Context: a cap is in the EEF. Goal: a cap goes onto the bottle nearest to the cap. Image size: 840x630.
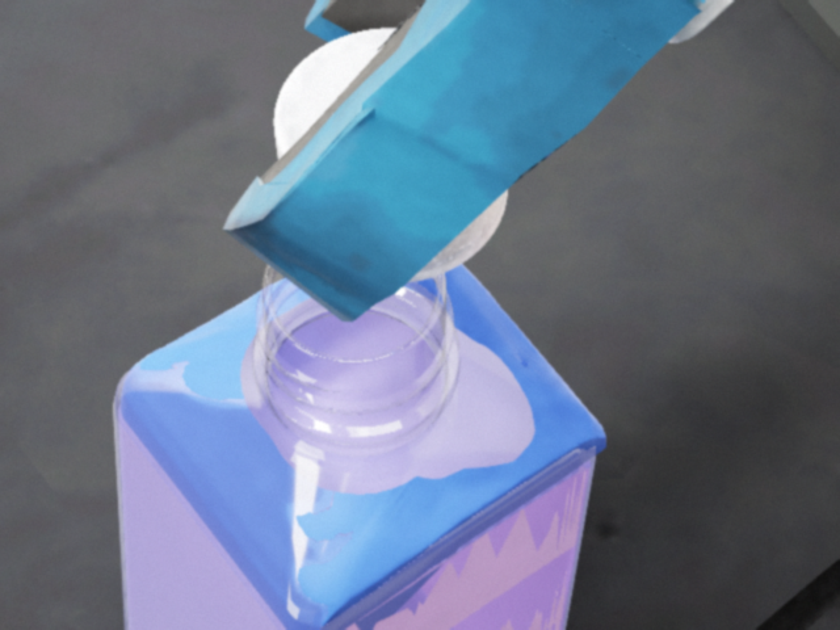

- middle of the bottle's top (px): [354, 283]
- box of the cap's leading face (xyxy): [283, 104, 506, 284]
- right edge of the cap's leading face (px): [508, 191]
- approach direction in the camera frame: [-0.05, 0.56, 0.83]
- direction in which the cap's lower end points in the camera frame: [0.07, 0.57, 0.82]
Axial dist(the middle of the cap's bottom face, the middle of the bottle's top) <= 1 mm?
no
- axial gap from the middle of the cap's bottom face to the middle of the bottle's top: 0.9 cm
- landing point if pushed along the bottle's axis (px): [392, 221]
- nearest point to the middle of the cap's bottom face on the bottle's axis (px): [356, 255]
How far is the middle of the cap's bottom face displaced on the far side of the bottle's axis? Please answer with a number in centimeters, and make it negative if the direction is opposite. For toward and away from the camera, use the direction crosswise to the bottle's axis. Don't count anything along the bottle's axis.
1.4
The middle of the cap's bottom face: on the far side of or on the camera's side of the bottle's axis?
far side
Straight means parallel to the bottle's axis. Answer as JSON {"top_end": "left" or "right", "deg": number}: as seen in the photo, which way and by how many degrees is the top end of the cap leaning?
{"top_end": "left", "deg": 7}
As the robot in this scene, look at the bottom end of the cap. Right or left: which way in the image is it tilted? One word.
right
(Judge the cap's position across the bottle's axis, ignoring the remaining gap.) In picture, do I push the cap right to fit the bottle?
No
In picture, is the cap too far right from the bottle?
Yes
